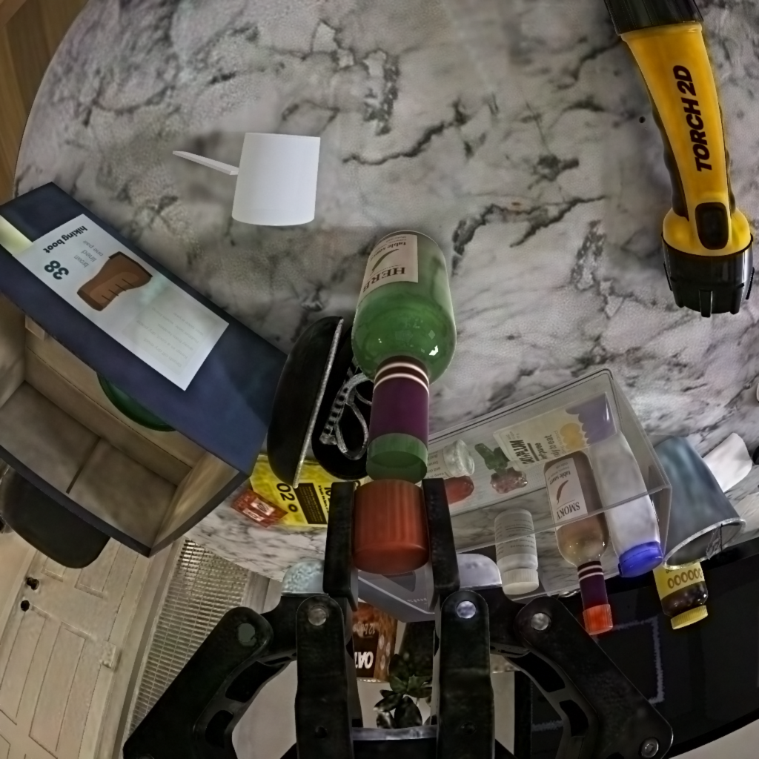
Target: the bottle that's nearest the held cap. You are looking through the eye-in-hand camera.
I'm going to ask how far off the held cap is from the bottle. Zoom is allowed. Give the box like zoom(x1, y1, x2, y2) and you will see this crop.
zoom(300, 420, 470, 590)
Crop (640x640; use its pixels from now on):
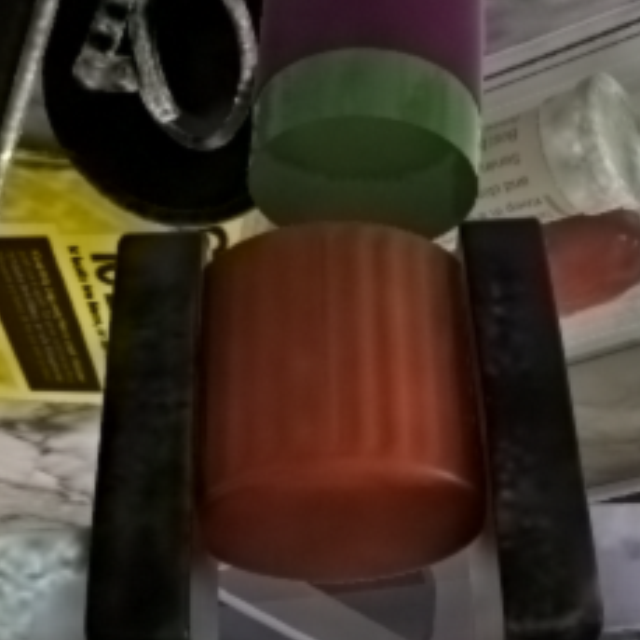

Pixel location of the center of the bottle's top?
(362, 188)

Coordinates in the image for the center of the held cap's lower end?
(331, 299)

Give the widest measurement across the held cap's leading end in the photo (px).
282

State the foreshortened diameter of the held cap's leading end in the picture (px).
148

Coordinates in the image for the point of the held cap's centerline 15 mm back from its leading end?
(336, 456)

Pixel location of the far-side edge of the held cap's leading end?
(326, 368)

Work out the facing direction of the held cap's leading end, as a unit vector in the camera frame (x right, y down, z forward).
[-0.01, -0.65, 0.76]

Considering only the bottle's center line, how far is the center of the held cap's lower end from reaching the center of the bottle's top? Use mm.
10.8 mm

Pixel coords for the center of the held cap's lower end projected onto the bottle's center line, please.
(355, 290)

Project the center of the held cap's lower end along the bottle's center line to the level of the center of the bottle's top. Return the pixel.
(338, 197)

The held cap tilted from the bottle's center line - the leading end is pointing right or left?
Left

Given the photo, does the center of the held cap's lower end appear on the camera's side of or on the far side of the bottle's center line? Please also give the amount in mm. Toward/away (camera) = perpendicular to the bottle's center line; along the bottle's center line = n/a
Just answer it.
1.6 mm to the far side

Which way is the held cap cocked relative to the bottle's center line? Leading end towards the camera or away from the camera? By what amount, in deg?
1° away

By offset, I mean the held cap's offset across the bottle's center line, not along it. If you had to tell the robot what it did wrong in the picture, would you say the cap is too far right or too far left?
I'd say it's too far left.

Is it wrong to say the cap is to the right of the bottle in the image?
Yes
